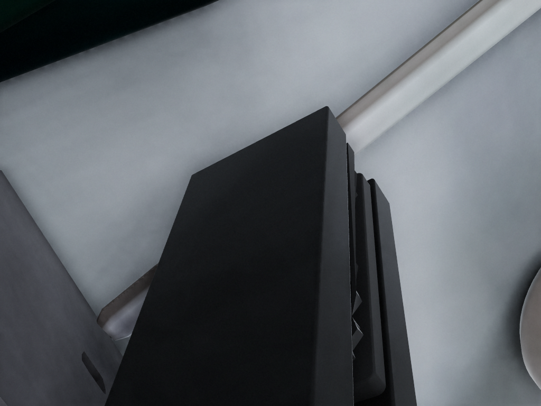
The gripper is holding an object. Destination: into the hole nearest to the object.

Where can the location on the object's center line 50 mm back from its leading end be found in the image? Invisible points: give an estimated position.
(316, 158)
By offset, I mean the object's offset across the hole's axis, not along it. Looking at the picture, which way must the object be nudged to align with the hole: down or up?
Down
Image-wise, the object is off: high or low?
High
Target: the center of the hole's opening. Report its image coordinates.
(93, 371)
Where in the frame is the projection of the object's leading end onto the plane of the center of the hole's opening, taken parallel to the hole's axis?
(74, 344)
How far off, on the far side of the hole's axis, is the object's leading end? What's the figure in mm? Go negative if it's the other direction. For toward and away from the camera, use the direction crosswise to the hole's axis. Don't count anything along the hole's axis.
-4.1
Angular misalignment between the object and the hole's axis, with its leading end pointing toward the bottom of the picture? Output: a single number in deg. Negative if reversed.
13
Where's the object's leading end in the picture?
(105, 328)
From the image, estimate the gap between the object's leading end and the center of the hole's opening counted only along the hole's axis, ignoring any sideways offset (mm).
6.2 mm
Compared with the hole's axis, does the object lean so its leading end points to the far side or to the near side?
far side
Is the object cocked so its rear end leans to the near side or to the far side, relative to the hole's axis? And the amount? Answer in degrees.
near side, 2°
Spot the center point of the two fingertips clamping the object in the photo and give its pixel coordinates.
(290, 192)
